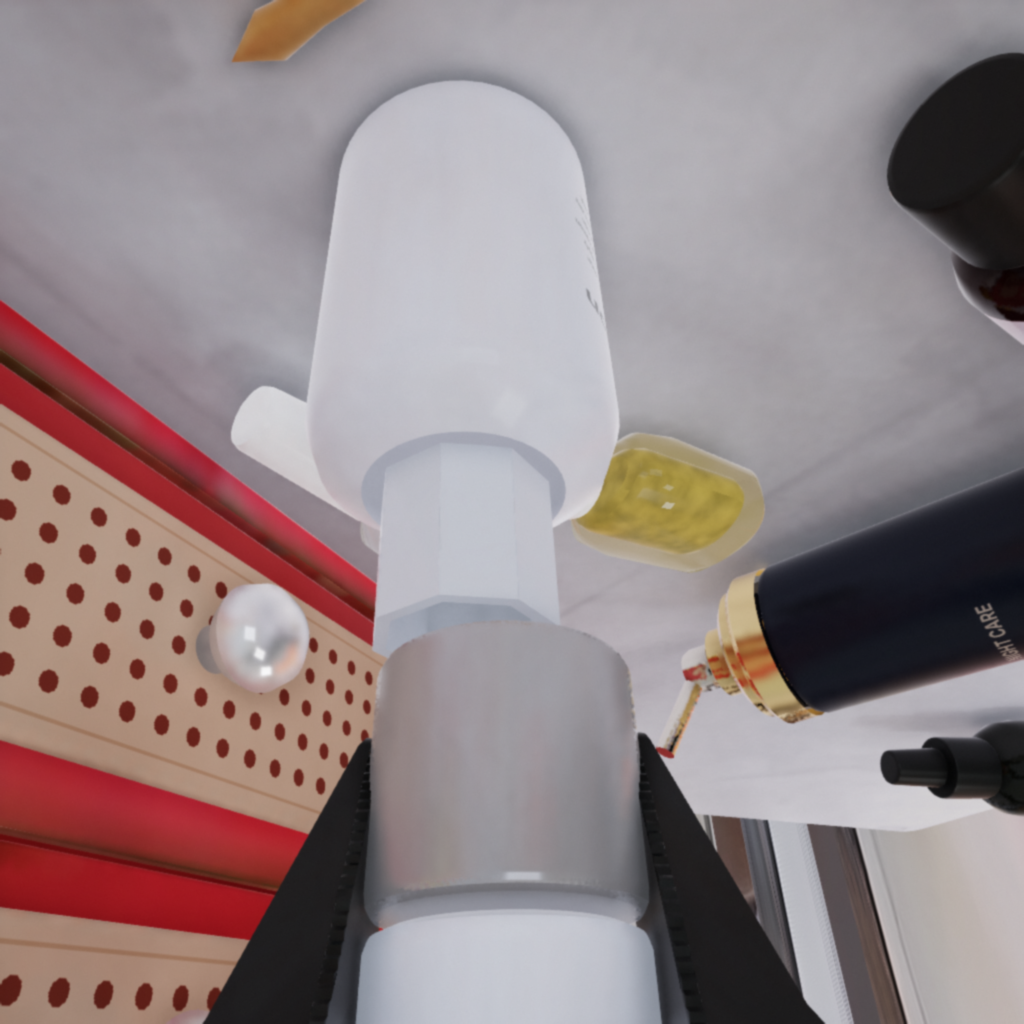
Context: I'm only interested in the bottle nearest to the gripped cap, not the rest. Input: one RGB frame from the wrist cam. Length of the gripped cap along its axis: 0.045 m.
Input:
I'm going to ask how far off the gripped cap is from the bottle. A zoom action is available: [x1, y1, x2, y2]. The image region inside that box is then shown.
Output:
[150, 440, 730, 1020]
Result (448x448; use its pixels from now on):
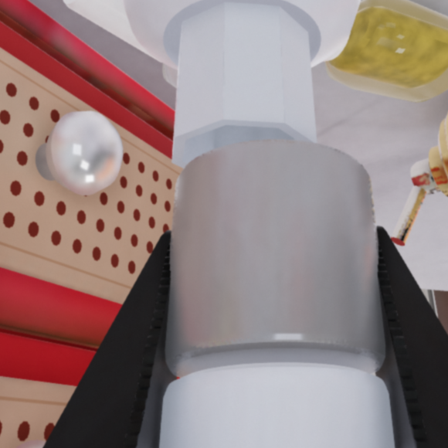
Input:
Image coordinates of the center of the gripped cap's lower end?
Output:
(273, 182)
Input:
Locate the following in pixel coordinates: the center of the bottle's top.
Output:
(242, 153)
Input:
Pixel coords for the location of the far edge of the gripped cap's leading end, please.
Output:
(272, 219)
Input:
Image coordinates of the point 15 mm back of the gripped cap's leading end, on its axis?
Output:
(275, 303)
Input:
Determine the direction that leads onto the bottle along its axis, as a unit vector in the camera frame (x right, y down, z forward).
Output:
[-0.04, -0.83, 0.56]
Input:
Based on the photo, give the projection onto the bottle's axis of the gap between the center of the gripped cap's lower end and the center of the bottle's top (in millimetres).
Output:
5 mm
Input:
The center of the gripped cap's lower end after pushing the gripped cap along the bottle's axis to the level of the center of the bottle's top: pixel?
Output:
(272, 147)
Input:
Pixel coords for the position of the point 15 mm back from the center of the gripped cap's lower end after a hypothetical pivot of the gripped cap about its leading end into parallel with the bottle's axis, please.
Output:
(277, 304)
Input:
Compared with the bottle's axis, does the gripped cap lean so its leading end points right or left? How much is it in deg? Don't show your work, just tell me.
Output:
right, 1°
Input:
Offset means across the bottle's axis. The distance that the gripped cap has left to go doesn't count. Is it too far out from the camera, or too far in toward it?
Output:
Too far in toward the camera, 2 mm.
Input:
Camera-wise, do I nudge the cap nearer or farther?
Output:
farther
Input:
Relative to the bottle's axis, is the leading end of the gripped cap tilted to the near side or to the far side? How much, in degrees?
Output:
far side, 2°
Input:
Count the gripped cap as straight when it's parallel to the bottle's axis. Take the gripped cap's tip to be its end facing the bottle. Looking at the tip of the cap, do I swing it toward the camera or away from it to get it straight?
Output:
Toward
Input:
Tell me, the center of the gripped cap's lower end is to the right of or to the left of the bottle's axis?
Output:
right
